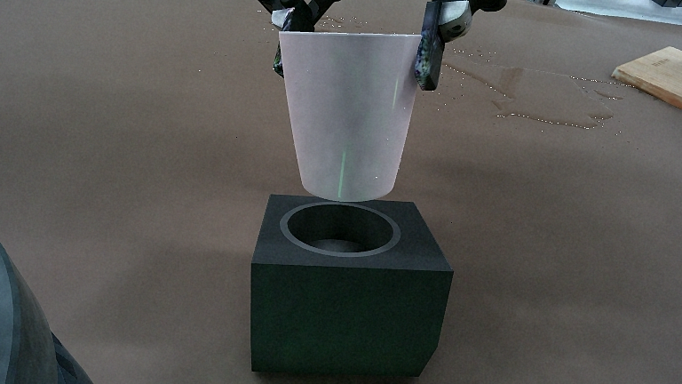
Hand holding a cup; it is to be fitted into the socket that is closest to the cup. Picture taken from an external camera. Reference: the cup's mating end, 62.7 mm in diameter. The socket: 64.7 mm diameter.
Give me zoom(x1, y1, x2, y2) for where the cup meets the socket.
zoom(230, 0, 530, 300)
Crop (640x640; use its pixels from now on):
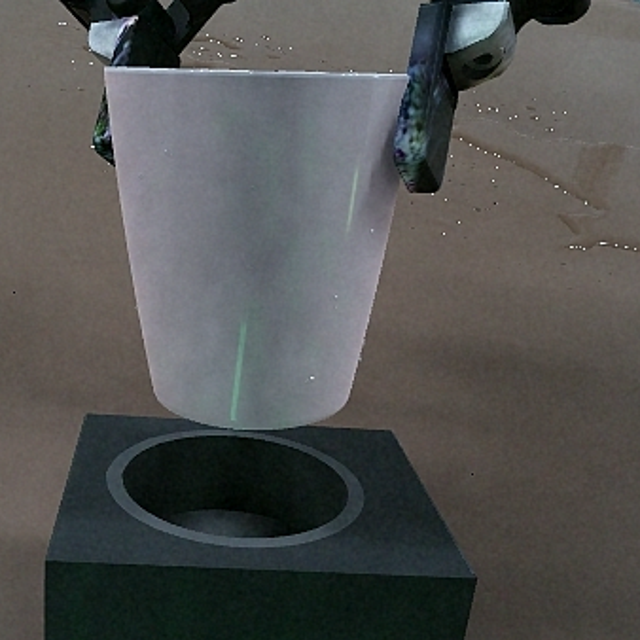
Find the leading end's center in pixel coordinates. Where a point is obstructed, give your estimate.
(251, 395)
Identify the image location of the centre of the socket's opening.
(235, 480)
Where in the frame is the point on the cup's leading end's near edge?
(247, 433)
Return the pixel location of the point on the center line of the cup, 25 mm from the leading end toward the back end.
(253, 308)
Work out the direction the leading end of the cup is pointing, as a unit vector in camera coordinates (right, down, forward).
[-0.02, 0.93, 0.37]
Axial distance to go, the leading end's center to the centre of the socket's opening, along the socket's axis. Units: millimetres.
25 mm
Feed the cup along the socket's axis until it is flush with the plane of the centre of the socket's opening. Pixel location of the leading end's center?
(243, 475)
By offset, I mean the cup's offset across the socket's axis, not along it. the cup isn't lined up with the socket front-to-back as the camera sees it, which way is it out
back, away from the camera
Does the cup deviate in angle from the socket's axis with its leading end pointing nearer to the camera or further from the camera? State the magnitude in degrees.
0 deg
